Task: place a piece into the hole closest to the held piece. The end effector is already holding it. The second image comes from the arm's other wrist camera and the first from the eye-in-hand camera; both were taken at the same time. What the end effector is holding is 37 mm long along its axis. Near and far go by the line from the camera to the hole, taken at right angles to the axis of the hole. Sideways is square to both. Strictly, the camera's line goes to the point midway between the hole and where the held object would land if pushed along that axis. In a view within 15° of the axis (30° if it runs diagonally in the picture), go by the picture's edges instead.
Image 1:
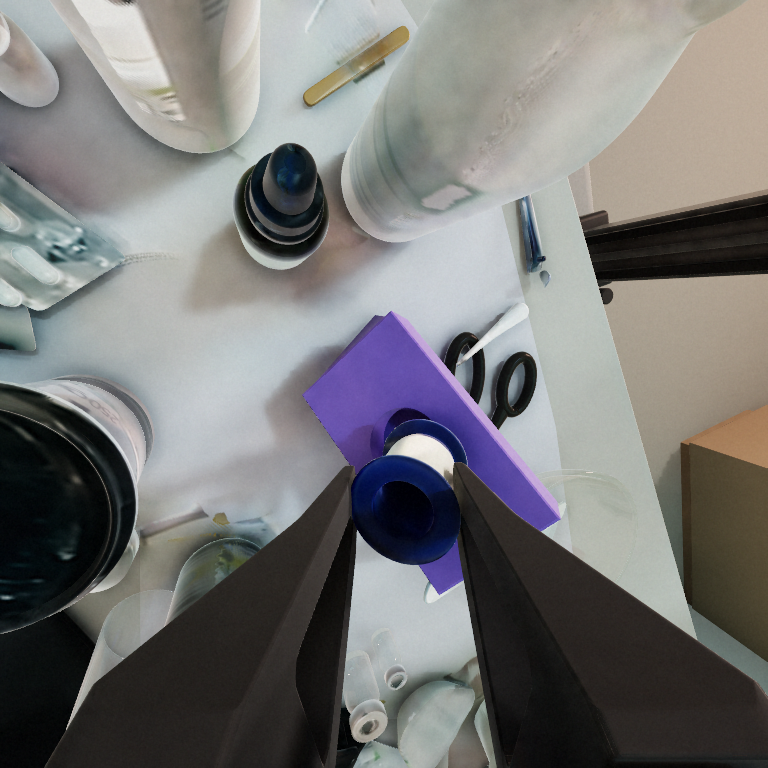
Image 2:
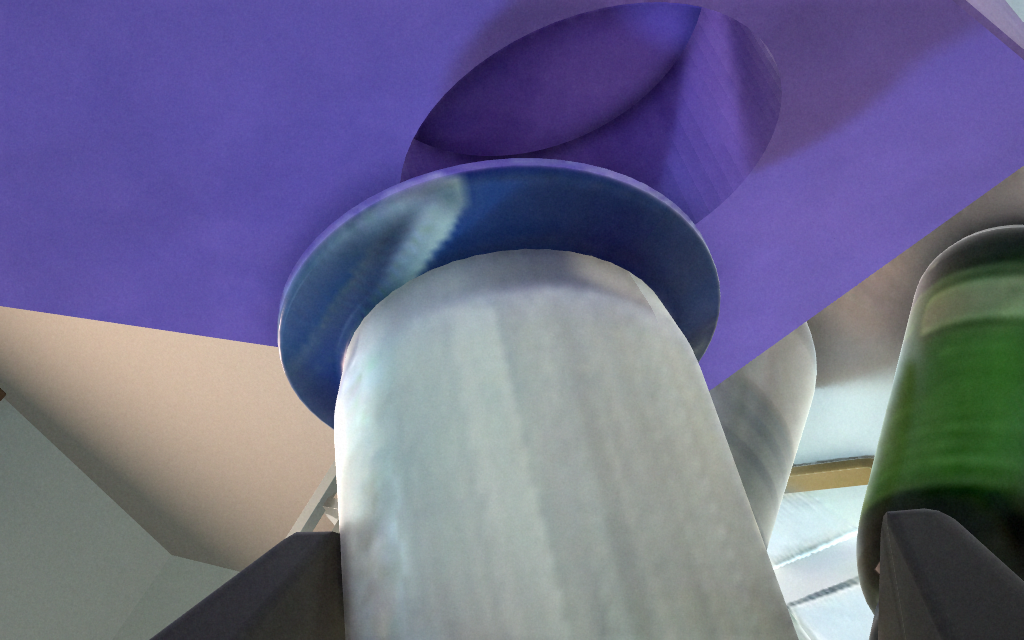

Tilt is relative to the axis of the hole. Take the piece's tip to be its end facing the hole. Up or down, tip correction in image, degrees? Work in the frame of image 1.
Down 11°

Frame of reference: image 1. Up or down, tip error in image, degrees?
Up 11°

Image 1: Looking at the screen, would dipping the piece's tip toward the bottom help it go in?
Yes

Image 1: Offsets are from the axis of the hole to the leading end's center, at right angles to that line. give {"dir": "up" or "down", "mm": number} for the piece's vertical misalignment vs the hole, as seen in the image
{"dir": "down", "mm": 7.9}

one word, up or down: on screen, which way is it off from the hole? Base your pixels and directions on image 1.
down

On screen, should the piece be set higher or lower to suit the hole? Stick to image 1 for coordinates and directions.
higher

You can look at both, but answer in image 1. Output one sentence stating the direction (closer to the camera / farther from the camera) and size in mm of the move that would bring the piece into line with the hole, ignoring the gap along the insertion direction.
Move it 8.2 mm farther from the camera.
